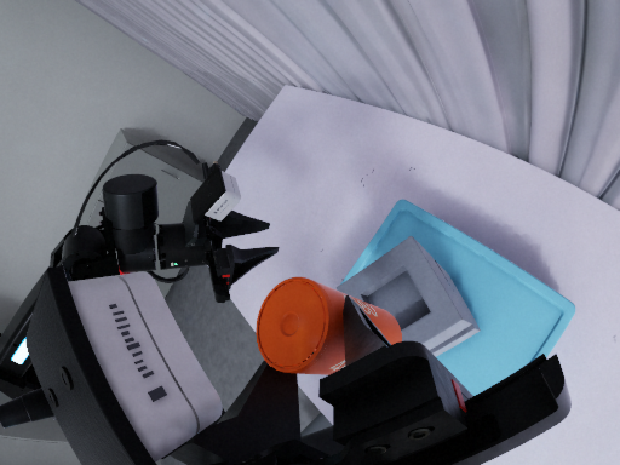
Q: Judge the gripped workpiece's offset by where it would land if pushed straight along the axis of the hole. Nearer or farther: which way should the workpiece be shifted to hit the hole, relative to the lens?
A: Farther
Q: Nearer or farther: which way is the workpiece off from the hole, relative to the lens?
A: Nearer
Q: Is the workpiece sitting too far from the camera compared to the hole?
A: No
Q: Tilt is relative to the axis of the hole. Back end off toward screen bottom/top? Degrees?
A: Toward screen top, 3°
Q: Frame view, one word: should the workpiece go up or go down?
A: up
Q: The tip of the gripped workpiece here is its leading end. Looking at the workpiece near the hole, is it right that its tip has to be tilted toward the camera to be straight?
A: No
